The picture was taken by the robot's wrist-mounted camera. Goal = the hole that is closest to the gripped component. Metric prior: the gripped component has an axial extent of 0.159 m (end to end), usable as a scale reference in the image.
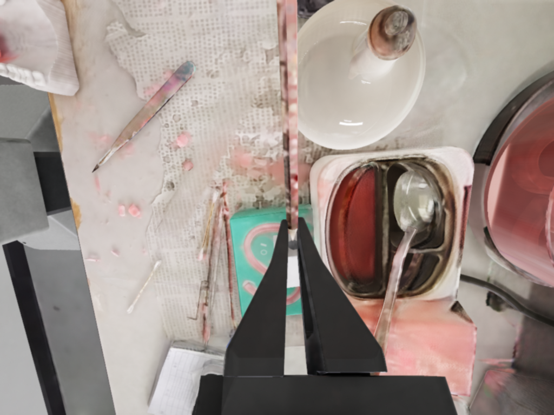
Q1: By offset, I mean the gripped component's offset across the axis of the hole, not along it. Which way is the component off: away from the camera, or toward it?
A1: toward

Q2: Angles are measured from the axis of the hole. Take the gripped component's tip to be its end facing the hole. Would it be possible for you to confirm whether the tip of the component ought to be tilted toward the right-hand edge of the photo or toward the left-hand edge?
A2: It ought to be tilted toward the left-hand edge.

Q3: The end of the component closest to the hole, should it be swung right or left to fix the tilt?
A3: It should be swung left.

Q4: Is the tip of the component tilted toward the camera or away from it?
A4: toward

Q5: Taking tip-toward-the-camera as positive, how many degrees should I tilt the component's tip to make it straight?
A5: -5 degrees

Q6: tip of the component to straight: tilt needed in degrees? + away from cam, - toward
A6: +5°
